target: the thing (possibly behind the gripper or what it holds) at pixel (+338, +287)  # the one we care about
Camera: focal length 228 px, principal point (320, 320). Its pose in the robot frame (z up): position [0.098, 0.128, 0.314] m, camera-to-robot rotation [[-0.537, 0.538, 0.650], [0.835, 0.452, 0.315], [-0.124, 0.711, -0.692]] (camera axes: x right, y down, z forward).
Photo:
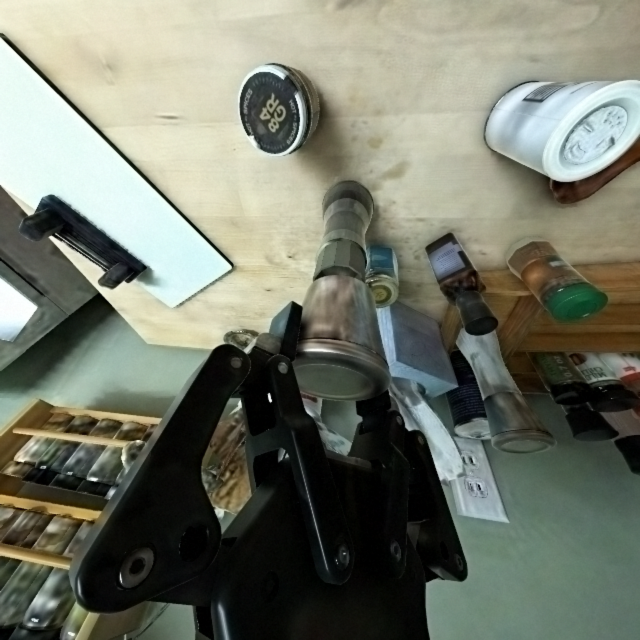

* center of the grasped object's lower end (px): (339, 300)
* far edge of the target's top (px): (336, 306)
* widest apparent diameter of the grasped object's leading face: 69 px
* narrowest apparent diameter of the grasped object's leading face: 46 px
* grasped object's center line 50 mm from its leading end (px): (332, 364)
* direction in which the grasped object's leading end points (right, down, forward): [0.14, -0.79, 0.59]
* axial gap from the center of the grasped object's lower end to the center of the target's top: 0.024 m
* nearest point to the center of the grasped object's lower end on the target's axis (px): (336, 307)
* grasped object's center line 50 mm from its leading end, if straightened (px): (334, 359)
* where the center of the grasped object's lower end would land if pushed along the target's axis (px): (341, 280)
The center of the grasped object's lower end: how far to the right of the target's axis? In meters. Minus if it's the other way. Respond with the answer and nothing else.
0.002
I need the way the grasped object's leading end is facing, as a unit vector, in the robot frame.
[-0.12, -0.06, -0.99]
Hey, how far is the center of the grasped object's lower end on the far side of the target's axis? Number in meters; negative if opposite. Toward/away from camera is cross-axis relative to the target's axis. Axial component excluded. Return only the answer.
-0.007
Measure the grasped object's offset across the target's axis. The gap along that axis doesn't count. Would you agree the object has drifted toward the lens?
Yes
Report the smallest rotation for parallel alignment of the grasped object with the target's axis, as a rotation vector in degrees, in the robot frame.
[3, -7, 0]
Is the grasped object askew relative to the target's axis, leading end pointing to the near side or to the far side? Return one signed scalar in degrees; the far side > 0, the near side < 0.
-7
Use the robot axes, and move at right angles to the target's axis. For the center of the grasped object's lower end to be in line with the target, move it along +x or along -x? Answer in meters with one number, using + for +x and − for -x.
0.007
